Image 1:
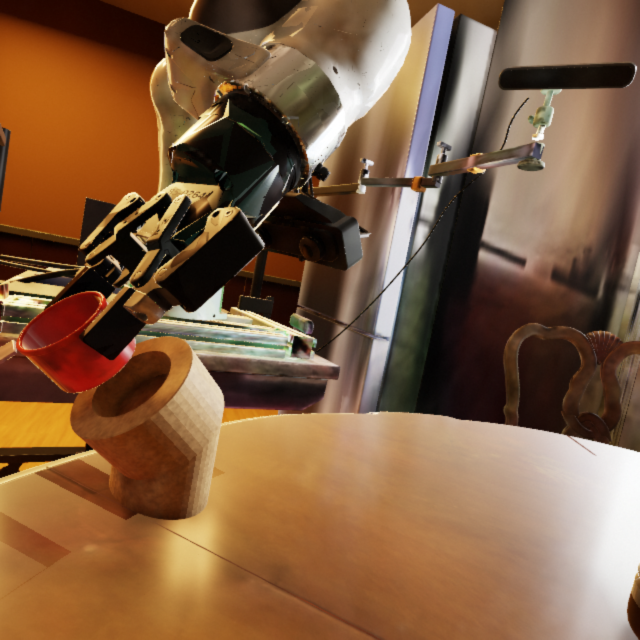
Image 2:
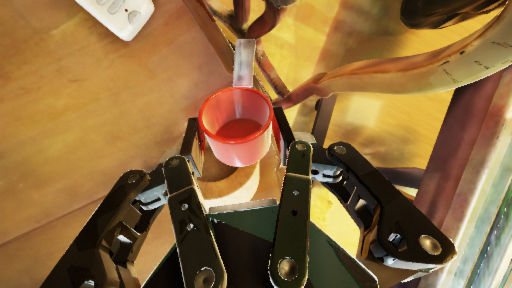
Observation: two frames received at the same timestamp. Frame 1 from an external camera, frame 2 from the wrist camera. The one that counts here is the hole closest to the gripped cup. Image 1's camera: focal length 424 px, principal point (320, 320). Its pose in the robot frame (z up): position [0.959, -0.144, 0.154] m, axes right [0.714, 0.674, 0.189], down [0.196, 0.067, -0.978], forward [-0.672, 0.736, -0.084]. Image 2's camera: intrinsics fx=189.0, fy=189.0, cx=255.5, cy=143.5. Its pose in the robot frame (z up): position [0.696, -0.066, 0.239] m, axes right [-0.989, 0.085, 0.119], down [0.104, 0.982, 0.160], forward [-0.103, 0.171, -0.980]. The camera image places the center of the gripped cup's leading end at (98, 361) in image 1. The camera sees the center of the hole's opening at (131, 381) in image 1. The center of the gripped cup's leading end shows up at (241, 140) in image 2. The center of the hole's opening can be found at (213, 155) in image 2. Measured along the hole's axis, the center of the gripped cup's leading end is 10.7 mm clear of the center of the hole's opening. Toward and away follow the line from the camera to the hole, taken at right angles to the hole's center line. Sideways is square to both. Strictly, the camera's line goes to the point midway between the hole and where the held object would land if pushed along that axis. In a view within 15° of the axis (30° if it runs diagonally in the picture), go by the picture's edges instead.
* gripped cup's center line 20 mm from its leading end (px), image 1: (78, 338)
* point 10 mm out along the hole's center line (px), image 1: (121, 370)
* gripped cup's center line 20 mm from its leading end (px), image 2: (238, 125)
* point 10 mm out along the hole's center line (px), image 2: (211, 148)
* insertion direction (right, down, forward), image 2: [0.02, 0.57, 0.82]
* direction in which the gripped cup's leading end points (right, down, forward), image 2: [0.04, 0.56, 0.83]
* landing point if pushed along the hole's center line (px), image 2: (242, 147)
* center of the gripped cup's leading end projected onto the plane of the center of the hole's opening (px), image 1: (109, 373)

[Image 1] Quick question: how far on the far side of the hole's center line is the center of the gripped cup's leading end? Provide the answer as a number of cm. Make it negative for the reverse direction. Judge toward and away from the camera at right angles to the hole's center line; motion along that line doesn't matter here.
2.46

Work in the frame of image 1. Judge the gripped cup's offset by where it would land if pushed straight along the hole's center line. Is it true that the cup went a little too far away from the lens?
Yes

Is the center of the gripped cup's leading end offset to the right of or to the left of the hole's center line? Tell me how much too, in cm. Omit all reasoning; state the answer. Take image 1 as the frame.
left, 0.60 cm
